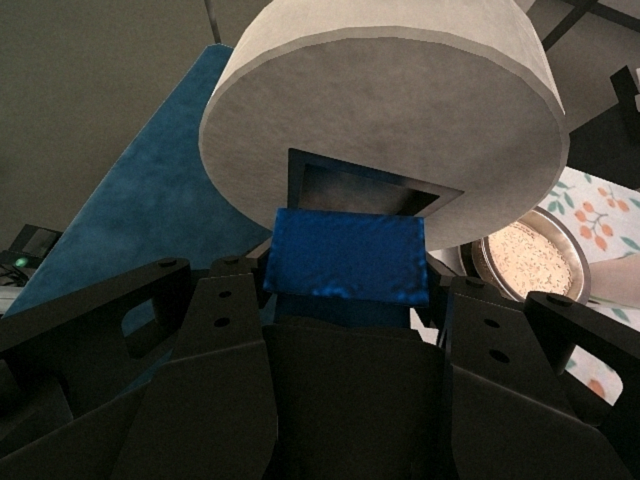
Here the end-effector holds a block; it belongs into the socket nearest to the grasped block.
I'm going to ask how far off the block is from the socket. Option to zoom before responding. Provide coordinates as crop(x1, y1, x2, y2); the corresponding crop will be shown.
crop(240, 90, 490, 340)
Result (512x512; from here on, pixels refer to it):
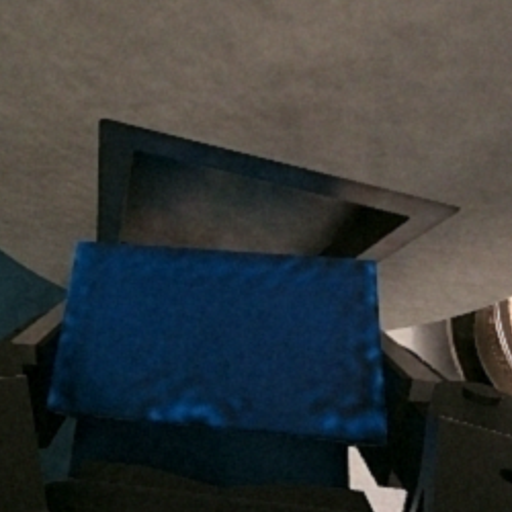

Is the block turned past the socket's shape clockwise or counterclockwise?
counterclockwise

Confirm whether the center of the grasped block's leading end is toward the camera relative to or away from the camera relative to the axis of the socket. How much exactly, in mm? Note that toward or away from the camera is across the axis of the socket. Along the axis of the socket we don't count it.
Away, 1 mm

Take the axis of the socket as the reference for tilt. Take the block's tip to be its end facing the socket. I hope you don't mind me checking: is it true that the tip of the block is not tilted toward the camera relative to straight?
No

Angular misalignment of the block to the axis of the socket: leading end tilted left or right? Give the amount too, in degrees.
Left, 3°

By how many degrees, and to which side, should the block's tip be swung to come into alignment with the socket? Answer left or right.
3 degrees, right

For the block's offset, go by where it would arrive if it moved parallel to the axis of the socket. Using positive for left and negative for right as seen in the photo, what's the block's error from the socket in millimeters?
+3 mm
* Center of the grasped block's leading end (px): [213, 301]
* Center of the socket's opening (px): [230, 249]
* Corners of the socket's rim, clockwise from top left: [129, 147], [412, 217], [287, 307], [114, 269]
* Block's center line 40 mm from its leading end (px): [203, 450]
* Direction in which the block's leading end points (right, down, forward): [0.10, -0.94, 0.32]
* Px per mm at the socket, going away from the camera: 1.7
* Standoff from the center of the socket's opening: 16 mm
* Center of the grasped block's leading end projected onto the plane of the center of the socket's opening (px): [220, 250]
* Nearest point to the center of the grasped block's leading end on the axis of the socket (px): [224, 300]
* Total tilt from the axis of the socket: 4°
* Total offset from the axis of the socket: 3 mm
